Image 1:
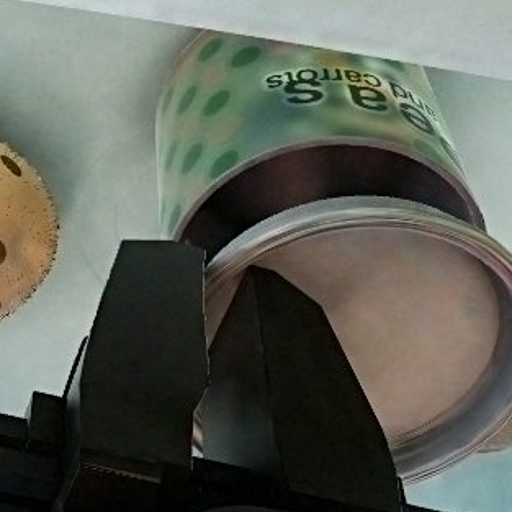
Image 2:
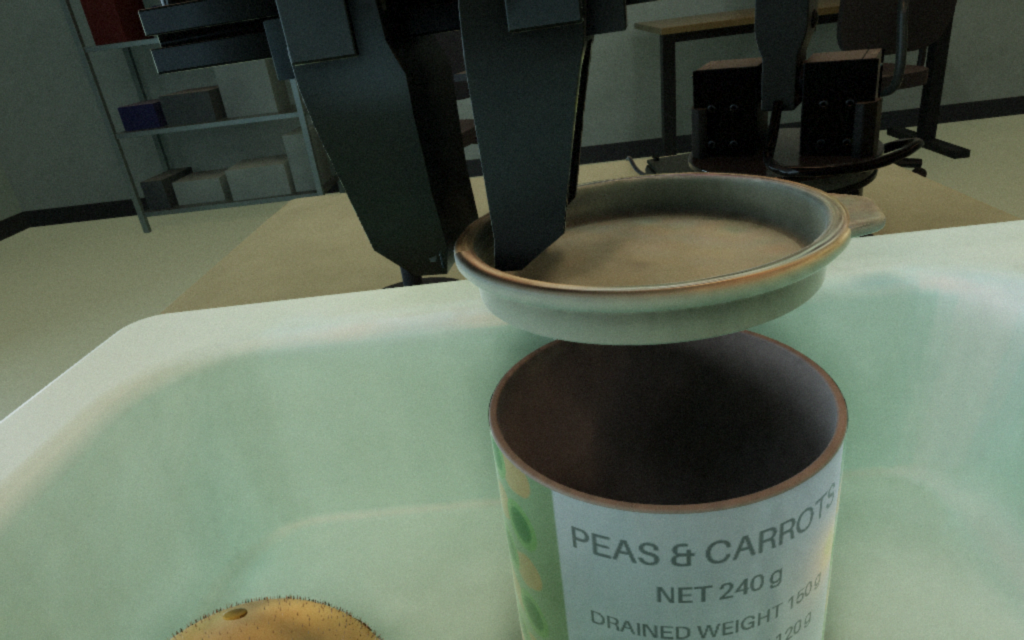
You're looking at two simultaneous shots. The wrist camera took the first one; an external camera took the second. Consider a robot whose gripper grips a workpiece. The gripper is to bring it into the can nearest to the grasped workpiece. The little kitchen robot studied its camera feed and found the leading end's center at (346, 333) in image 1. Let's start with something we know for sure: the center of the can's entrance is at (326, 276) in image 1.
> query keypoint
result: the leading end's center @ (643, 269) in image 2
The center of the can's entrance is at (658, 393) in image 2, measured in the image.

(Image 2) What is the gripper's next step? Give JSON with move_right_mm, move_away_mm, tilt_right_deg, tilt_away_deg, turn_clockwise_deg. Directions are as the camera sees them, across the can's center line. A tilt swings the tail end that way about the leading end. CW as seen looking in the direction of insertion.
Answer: {"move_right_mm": 1.8, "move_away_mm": -5.2, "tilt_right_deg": 1, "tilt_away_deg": -1, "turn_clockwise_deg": 0}
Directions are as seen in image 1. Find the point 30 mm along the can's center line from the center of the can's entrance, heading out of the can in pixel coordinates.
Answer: (349, 386)
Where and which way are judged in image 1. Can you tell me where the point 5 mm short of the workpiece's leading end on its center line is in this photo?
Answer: (350, 352)
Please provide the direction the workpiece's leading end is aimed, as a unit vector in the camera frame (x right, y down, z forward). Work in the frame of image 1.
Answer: [-0.06, -0.62, 0.78]
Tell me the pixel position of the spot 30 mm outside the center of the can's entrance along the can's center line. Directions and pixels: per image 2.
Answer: (653, 238)
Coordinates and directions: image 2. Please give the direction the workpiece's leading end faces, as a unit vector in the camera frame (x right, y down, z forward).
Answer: [0.13, 0.90, 0.41]
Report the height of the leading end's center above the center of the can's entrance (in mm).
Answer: 22.4
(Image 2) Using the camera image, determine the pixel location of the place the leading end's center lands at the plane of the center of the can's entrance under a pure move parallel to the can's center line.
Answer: (647, 379)
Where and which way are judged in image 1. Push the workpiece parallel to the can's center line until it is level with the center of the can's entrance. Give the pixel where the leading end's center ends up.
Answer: (328, 254)
